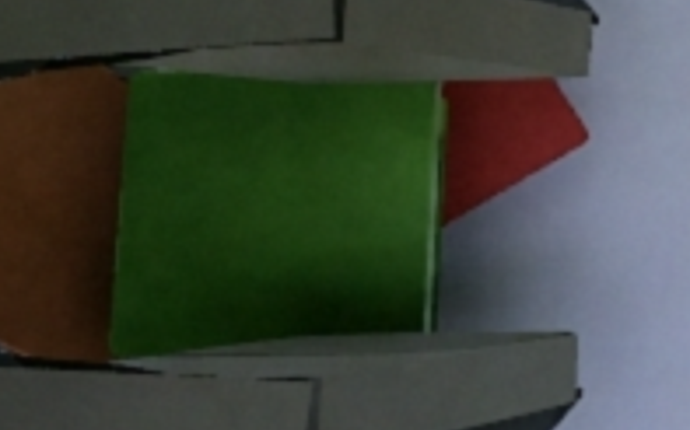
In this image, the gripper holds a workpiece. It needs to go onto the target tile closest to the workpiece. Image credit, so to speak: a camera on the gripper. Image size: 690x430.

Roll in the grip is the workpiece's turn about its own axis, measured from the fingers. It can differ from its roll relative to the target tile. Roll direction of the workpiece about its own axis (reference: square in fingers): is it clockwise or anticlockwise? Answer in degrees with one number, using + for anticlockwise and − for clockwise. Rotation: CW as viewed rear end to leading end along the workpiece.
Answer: 0.1

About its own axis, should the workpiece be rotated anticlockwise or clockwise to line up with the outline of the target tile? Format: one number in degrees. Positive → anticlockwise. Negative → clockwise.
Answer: -0.1

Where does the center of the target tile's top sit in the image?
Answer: [299, 221]

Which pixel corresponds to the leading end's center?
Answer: [287, 209]

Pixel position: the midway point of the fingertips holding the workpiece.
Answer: [439, 206]

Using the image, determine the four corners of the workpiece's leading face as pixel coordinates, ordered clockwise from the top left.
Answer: [141, 73], [443, 72], [430, 343], [120, 355]

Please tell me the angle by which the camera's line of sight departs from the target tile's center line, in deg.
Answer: 1.5°

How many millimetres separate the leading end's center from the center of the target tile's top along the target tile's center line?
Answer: Can't tell exactly from nearly end-on: about 3 to 24 mm. A look from the side would settle it.

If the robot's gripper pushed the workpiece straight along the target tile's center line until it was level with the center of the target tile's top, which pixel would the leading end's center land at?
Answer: [291, 211]

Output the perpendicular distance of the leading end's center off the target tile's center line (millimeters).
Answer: 1 mm
